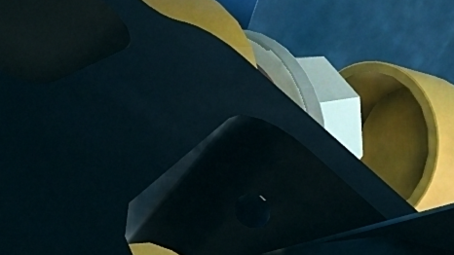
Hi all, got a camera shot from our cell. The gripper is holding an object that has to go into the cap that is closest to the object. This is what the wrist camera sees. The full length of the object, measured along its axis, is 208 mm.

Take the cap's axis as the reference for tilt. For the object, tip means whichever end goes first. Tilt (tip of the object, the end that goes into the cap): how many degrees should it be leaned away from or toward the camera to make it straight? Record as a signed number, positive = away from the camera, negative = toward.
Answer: -3°

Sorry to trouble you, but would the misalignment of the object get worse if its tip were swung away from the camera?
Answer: Yes

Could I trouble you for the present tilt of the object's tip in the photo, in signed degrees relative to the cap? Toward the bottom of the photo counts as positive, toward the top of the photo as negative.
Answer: -12°

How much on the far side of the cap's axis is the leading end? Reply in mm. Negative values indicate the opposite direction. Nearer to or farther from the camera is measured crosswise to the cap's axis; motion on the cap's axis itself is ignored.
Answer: 3.7
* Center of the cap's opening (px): (364, 144)
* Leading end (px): (304, 124)
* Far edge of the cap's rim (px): (307, 134)
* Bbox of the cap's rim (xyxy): [306, 71, 428, 219]
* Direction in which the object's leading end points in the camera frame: [0.63, 0.01, 0.77]
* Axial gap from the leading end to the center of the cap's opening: 13.1 mm
